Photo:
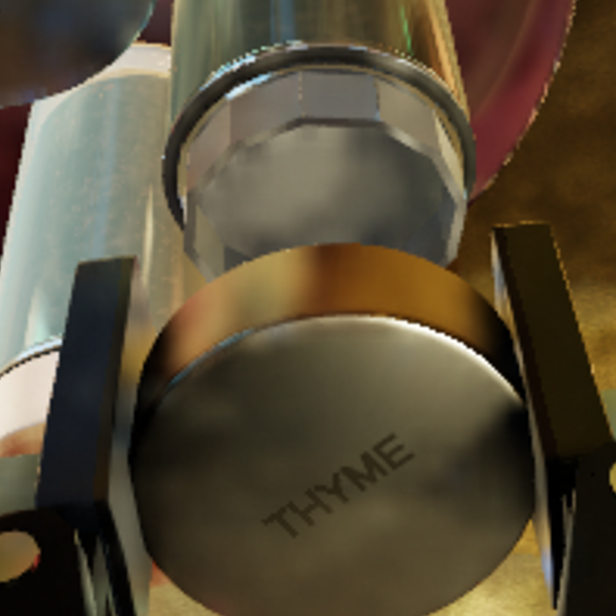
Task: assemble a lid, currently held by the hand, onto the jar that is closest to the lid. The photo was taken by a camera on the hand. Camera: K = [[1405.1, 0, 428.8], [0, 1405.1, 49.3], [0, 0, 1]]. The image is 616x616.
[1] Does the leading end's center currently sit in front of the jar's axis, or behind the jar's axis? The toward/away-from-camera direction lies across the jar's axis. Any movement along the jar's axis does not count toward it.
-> in front
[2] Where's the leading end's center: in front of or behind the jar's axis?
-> in front
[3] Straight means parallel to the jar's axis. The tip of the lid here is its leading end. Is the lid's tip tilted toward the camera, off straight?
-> No.
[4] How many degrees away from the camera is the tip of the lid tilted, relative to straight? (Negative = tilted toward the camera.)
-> 11°
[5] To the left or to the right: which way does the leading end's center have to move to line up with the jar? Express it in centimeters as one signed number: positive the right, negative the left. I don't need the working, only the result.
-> 0.06
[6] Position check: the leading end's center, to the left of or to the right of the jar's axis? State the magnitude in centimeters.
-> 0.06 cm left
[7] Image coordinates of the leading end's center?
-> (333, 407)
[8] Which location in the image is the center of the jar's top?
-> (325, 226)
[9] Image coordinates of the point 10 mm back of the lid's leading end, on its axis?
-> (337, 468)
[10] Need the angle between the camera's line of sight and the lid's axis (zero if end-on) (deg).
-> 39
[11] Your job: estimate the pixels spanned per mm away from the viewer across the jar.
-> 5.6
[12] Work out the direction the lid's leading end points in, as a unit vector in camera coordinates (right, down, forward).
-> [-0.11, -0.41, 0.90]
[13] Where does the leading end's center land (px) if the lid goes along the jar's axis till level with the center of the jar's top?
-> (319, 213)
